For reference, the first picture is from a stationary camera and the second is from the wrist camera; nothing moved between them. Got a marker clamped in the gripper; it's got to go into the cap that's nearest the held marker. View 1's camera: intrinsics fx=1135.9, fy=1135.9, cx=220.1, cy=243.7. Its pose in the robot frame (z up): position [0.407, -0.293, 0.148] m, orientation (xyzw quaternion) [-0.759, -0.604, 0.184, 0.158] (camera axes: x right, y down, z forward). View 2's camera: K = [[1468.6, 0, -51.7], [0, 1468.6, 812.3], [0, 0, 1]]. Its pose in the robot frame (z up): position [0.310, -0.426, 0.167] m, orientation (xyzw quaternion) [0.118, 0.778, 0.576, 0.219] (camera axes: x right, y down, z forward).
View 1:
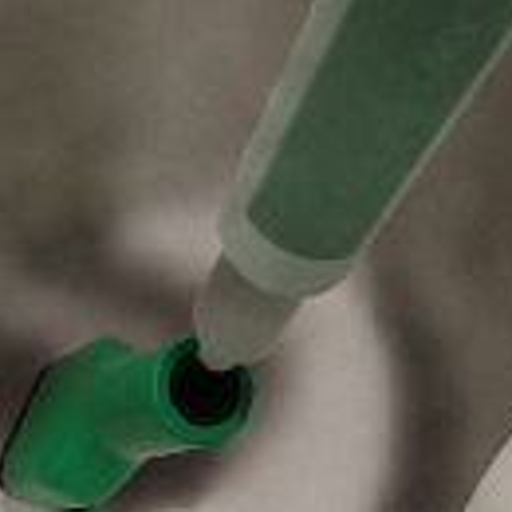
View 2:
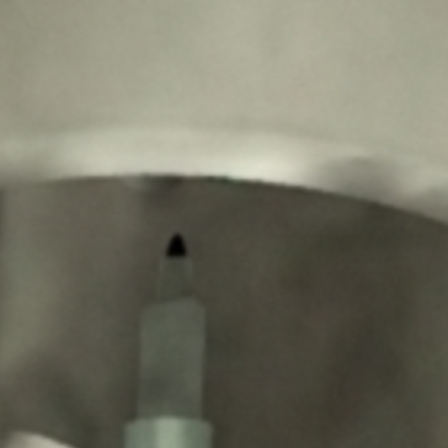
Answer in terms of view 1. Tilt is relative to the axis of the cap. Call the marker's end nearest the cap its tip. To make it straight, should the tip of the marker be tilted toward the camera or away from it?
The tip should be tilted 3° toward the camera.
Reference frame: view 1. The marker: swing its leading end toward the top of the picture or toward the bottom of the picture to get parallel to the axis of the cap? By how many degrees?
Up, 19 degrees
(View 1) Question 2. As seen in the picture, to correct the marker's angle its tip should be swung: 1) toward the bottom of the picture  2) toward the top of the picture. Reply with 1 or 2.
2
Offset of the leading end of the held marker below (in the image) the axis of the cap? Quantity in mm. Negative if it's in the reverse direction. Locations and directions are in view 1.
-1
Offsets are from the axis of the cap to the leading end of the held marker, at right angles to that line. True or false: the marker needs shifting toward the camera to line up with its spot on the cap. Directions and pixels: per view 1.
False
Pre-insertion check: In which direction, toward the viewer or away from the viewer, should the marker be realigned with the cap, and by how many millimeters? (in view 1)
Away from the viewer, 3 mm
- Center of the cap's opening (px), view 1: [205, 387]
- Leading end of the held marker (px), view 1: [208, 369]
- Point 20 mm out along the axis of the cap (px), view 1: [316, 352]
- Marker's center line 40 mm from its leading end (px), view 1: [390, 56]
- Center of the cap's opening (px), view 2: [197, 171]
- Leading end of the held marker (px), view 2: [177, 233]
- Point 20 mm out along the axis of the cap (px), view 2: [149, 350]
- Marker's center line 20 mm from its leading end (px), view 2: [169, 413]
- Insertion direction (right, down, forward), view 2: [0.23, -0.92, -0.32]
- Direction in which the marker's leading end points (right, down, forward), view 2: [0.03, -1.00, -0.07]
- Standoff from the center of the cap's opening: 7 mm
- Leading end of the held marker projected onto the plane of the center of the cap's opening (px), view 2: [195, 167]
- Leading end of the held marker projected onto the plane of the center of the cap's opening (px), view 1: [175, 380]
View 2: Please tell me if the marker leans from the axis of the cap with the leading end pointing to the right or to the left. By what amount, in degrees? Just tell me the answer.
Left, 13 degrees
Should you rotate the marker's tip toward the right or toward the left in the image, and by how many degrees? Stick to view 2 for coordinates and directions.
Toward the right, 13°
